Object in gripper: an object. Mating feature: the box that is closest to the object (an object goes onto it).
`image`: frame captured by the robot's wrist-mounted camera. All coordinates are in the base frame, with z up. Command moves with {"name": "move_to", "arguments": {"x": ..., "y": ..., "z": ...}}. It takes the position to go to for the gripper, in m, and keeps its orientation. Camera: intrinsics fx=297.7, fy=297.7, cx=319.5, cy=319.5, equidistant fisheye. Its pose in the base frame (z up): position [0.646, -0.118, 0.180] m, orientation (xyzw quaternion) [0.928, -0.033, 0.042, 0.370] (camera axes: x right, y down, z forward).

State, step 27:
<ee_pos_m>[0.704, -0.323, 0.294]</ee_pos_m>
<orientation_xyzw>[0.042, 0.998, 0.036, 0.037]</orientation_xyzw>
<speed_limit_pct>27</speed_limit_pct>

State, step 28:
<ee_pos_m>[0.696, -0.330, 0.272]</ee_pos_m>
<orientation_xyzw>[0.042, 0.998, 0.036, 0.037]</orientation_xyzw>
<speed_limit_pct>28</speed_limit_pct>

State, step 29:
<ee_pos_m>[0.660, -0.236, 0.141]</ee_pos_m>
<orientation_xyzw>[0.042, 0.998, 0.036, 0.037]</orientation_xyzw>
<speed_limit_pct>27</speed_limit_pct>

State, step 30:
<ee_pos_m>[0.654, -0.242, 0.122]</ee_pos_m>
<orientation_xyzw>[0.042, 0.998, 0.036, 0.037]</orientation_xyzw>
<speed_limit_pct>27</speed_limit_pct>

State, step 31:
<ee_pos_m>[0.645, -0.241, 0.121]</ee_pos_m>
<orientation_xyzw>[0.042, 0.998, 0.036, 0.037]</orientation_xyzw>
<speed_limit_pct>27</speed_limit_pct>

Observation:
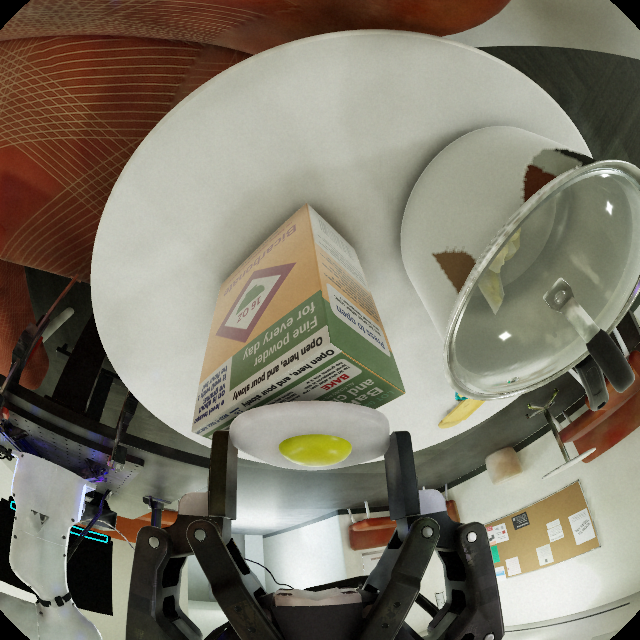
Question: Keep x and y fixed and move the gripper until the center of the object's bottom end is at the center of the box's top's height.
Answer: {"name": "move_to", "arguments": {"x": 0.645, "y": -0.241, "z": 0.113}}
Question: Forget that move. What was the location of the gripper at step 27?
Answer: [0.704, -0.323, 0.294]
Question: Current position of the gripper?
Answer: [0.645, -0.241, 0.121]
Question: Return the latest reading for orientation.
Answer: [0.042, 0.998, 0.036, 0.037]
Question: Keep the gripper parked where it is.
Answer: {"name": "move_to", "arguments": {"x": 0.645, "y": -0.241, "z": 0.121}}
